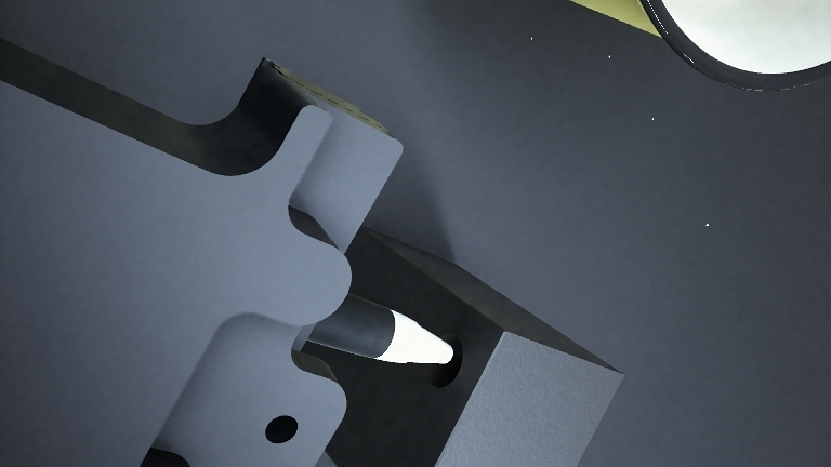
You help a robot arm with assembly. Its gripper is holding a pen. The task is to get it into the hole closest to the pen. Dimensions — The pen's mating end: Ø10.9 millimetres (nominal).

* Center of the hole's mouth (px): [443, 360]
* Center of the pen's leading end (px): [447, 354]
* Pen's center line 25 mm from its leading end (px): [352, 324]
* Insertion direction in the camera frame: [0.75, 0.32, 0.58]
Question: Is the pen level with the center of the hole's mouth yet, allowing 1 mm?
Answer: No
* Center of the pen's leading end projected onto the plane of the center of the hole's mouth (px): [457, 357]
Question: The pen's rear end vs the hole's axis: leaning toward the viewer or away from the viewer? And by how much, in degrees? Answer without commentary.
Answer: Away, 2°
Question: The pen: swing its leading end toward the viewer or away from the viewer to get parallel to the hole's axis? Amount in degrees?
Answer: Away, 2°
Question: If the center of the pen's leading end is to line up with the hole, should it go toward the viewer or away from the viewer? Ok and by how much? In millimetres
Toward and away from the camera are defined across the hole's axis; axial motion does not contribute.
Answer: Away, 4 mm
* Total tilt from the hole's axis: 2°
